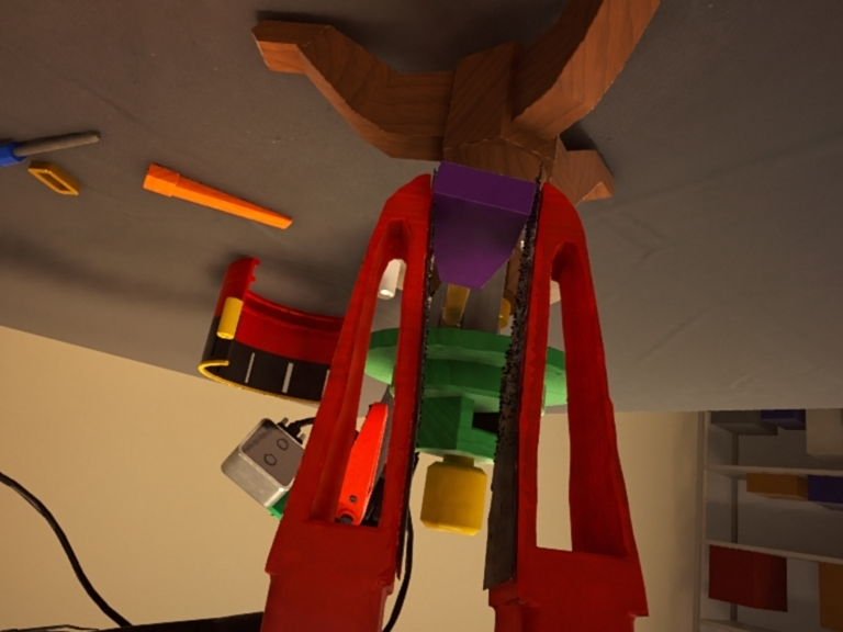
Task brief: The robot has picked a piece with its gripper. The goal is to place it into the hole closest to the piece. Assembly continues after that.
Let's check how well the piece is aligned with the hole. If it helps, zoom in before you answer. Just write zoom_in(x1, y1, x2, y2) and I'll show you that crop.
zoom_in(400, 270, 510, 380)
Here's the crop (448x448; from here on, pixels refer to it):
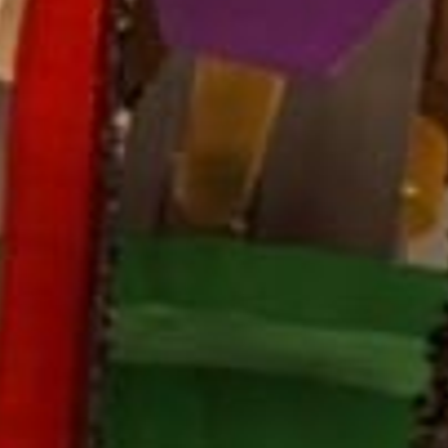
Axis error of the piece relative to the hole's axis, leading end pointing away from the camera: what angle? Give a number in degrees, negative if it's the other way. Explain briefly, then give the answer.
If it were straight, the piece would be seen about 18° from end-on
It's seen about 17° from end-on
Its tail end leans 18 - 17 = 1° toward the camera, so its leading end points away from the camera
=> 1
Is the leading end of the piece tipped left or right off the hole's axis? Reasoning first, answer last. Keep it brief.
Leading end at (211, 191)
30 mm back along its center line: (248, 41)
If it were straight, that would be at (202, 25)
The difference has a component of 45.7 px right
At about 17.68 px/mm, that's 45.7 / 17.68 = 2.6 mm
Its tail end leans asin(2.6 / 30) = 5° that way, so its leading end points left
=> left
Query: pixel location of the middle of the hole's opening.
(208, 205)
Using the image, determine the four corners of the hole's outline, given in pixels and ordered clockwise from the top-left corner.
(173, 159), (256, 170), (244, 251), (160, 239)
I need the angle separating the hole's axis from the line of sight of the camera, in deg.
18
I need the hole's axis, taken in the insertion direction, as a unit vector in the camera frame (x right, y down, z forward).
[0.06, 0.31, 0.95]
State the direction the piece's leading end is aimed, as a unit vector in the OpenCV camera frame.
[-0.02, 0.28, 0.96]
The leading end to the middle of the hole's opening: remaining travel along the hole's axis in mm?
3.6 mm
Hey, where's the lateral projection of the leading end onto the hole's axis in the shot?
(207, 188)
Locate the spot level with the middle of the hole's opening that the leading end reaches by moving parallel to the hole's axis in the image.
(212, 208)
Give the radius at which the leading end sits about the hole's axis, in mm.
0.3
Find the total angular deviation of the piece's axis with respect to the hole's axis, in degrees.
5
